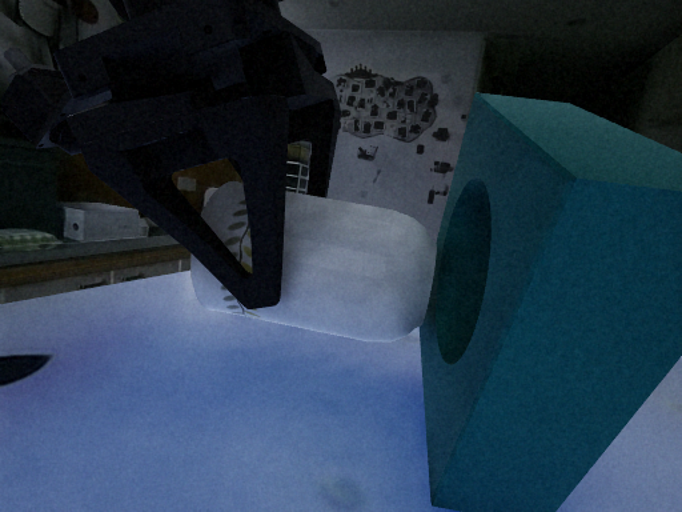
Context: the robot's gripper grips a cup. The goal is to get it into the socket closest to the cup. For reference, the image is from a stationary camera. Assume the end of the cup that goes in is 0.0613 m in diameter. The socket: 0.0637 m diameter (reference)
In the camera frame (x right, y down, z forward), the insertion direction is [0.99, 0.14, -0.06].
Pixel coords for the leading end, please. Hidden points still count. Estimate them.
(427, 284)
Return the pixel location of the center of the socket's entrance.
(457, 270)
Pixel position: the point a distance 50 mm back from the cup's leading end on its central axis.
(321, 264)
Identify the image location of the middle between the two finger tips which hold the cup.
(289, 274)
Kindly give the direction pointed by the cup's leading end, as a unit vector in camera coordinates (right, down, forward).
[0.97, 0.18, -0.14]
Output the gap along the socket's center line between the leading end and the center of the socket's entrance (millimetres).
2.6 mm
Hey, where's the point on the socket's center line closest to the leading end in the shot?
(450, 269)
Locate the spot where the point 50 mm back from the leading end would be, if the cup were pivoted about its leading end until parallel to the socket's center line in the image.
(319, 268)
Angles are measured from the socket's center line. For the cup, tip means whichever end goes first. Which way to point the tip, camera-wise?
Away from the camera.
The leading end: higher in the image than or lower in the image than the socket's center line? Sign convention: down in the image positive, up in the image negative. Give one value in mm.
7.2
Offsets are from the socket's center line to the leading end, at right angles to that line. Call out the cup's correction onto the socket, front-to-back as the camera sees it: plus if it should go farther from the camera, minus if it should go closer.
-40.3 mm
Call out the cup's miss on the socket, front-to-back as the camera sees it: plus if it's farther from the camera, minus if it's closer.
+40.3 mm
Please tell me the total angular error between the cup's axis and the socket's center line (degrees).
5°
